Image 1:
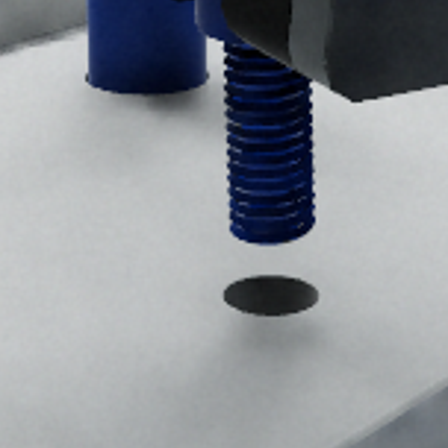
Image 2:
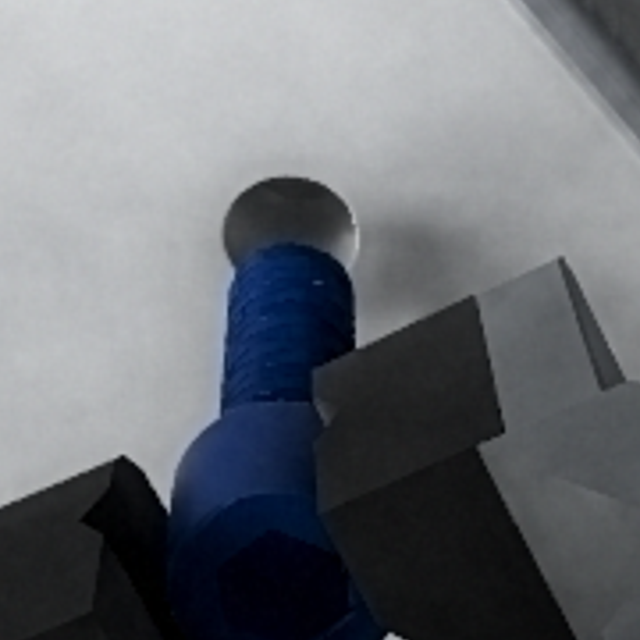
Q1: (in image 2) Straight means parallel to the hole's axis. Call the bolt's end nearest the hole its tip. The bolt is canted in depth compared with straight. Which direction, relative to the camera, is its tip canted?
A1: Toward the camera
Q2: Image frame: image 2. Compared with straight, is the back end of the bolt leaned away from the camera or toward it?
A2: Away from the camera
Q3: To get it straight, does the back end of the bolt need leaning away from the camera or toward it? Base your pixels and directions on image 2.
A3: Toward the camera
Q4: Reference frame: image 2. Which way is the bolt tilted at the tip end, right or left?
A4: Left
